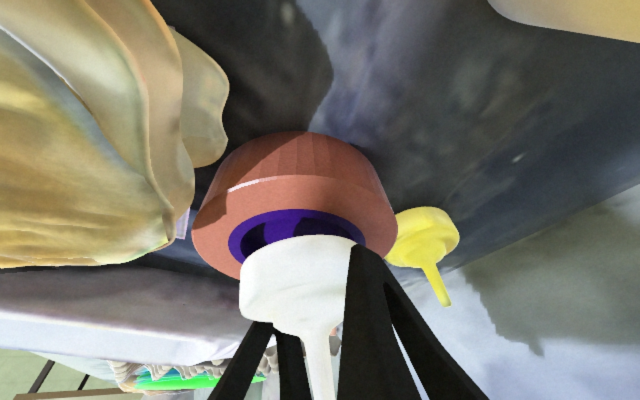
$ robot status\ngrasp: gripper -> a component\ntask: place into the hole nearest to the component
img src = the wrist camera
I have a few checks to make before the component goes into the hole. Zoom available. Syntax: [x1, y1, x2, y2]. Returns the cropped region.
[80, 60, 420, 400]
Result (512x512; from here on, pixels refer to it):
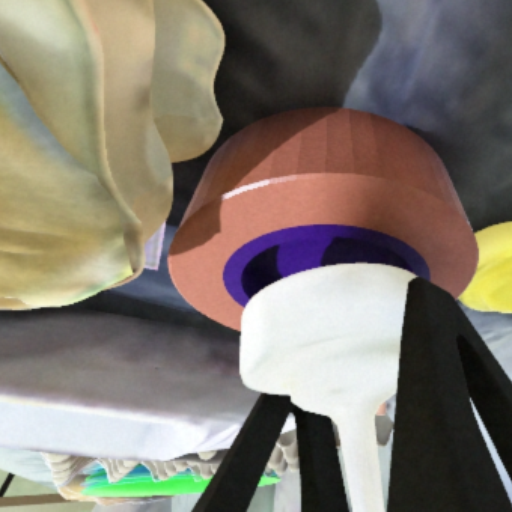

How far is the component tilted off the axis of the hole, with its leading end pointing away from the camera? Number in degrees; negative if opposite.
-3.4
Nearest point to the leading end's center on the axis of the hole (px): [331, 315]
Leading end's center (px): [340, 308]

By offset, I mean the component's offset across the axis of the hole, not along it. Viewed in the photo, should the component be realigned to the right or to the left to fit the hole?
Left
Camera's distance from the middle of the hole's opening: 10.6 cm
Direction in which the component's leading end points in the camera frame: [-0.18, -0.75, 0.63]
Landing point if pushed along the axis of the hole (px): [339, 281]

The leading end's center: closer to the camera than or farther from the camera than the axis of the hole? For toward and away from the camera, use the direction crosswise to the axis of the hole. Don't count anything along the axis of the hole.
Closer

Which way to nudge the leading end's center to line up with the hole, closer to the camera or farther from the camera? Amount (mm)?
4 mm farther
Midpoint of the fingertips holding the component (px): [355, 329]

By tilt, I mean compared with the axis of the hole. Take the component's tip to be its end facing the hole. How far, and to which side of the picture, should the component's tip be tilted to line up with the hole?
6.7° to the right
